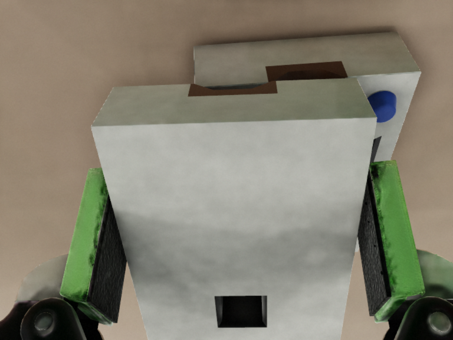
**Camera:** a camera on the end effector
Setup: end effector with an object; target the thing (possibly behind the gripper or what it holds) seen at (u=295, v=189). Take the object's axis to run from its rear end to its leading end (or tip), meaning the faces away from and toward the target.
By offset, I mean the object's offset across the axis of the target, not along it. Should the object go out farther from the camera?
Yes

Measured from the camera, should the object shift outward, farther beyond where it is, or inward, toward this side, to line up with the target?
Outward

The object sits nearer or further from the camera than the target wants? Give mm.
Nearer, 9.3 mm.

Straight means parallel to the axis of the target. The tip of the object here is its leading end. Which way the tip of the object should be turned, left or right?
It should be turned to the left.

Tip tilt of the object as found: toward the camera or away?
As found, the tip is tilted 14° away from the camera.

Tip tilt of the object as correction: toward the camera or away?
As correction, the tip should be tilted 14° toward the camera.

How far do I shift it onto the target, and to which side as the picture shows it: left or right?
21.1 mm to the right

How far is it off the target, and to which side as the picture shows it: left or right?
21.1 mm to the left

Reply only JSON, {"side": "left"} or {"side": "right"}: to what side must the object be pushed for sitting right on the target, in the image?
{"side": "right"}
